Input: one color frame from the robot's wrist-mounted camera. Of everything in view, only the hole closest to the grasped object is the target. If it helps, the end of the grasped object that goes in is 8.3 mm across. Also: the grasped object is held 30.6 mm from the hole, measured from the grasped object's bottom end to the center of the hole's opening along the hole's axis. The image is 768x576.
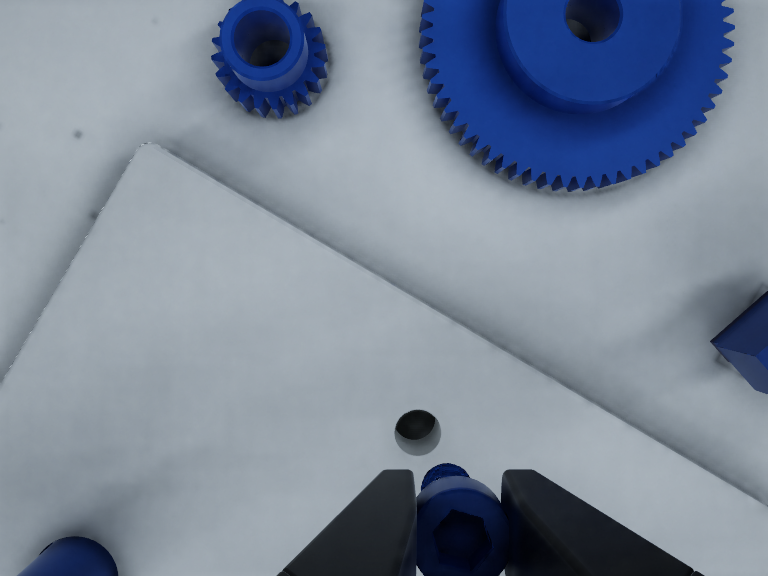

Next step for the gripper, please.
Swing the grasped object's tail end 3 degrees down in the image, pivoting on its leading end. Shift the grasped object 3 mm left and 2 mm up in the image. Then slide it straight in.
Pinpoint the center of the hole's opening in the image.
(417, 432)
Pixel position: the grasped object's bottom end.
(446, 488)
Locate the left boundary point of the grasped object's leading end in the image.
(420, 488)
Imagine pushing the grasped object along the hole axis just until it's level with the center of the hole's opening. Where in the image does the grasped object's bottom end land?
(432, 445)
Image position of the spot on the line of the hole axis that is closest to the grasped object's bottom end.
(428, 472)
